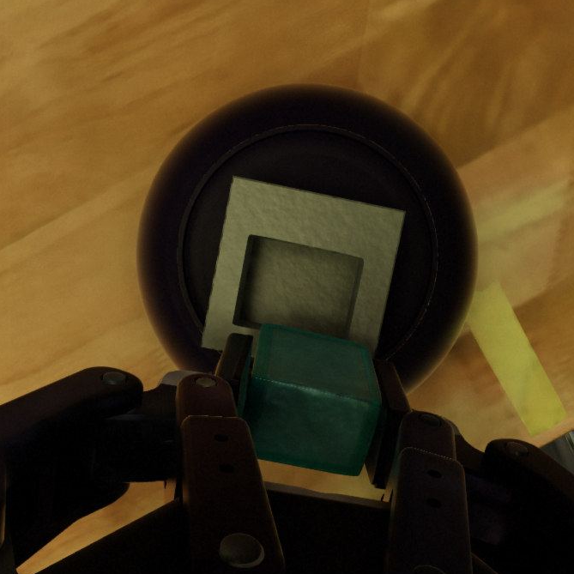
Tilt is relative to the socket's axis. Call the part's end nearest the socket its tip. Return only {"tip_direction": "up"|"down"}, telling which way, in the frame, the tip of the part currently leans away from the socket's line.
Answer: {"tip_direction": "up"}
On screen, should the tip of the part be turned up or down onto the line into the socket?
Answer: down
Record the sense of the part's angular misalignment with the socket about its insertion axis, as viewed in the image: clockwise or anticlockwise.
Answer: clockwise
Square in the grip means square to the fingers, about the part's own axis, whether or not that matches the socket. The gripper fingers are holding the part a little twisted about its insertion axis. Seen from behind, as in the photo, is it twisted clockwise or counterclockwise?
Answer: Clockwise
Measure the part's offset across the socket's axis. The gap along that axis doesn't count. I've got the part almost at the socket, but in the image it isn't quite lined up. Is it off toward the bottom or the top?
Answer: bottom
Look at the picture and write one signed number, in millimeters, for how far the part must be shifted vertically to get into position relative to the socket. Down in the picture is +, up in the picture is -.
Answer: -23.2 mm
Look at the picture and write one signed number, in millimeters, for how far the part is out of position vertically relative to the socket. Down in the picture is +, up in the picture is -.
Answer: +23.2 mm
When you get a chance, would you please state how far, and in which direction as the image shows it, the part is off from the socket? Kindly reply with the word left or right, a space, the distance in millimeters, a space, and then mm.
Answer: right 2.8 mm
